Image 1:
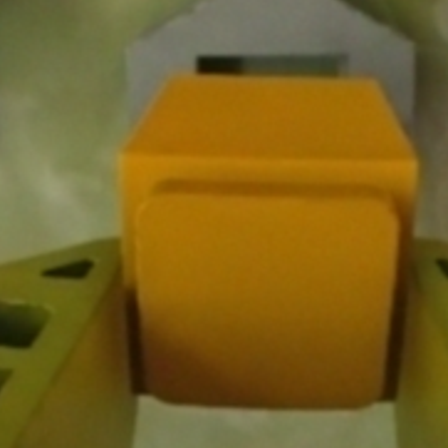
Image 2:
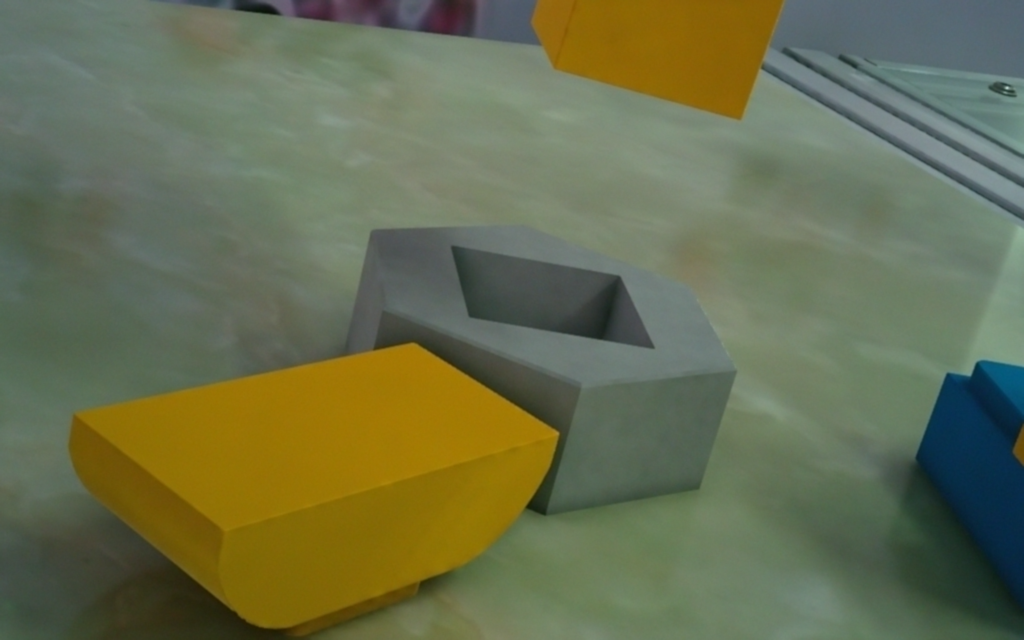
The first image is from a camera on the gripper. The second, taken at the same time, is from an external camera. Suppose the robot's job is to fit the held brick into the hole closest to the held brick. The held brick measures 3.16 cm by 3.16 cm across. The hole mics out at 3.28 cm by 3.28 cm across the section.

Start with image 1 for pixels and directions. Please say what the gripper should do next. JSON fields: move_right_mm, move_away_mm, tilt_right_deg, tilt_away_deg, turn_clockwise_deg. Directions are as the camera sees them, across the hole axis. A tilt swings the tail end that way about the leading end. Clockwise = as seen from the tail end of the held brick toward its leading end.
{"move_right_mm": 1.6, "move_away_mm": 5.4, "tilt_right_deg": 3, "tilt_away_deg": 0, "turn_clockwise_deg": -2}
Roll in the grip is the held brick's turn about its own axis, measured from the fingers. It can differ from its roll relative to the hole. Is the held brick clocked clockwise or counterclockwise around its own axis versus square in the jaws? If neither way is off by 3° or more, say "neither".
neither
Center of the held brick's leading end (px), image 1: x=270, y=174
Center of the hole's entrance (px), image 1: x=273, y=129
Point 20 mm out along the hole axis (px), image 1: x=278, y=158
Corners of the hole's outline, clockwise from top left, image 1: x=194, y=55, x=349, y=53, x=347, y=197, x=199, y=201
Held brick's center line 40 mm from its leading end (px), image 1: x=265, y=299
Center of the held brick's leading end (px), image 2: x=632, y=70
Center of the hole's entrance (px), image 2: x=549, y=295
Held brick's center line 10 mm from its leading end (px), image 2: x=651, y=12
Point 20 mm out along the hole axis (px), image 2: x=577, y=190
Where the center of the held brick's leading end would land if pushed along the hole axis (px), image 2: x=566, y=309
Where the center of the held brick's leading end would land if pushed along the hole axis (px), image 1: x=261, y=106
